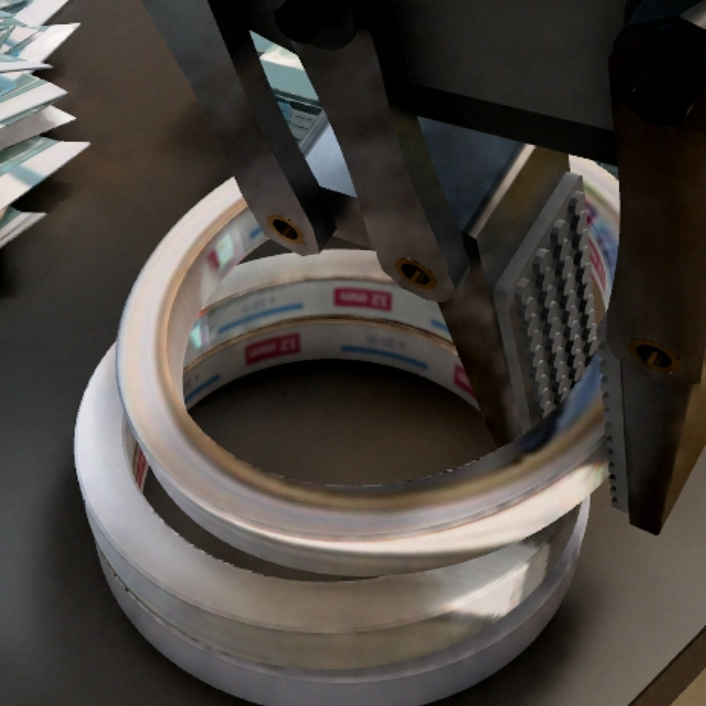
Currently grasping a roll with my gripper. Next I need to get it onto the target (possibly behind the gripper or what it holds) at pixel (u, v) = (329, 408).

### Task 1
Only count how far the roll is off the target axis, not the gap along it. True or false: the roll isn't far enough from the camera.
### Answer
False
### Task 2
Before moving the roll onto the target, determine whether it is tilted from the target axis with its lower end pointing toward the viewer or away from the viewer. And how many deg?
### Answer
6.5 degrees away
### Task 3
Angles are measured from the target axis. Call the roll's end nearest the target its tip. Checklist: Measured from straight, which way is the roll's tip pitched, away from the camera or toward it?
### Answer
The tip is pitched 6.5° away from the camera.
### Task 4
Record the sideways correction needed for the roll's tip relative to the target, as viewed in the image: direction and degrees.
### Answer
Left, 9.2°
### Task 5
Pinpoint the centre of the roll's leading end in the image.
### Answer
(386, 340)
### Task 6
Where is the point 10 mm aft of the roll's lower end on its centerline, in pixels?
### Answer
(379, 304)
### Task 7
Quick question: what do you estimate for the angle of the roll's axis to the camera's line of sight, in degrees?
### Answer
40.6
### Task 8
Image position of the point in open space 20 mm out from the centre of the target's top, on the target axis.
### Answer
(329, 328)
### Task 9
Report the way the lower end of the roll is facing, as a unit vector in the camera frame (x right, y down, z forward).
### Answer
[0.24, 0.63, 0.74]
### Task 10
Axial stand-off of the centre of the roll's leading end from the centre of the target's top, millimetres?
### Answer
12 mm
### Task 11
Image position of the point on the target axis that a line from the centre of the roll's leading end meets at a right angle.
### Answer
(329, 361)
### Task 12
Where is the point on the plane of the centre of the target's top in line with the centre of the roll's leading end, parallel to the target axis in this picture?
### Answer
(384, 387)
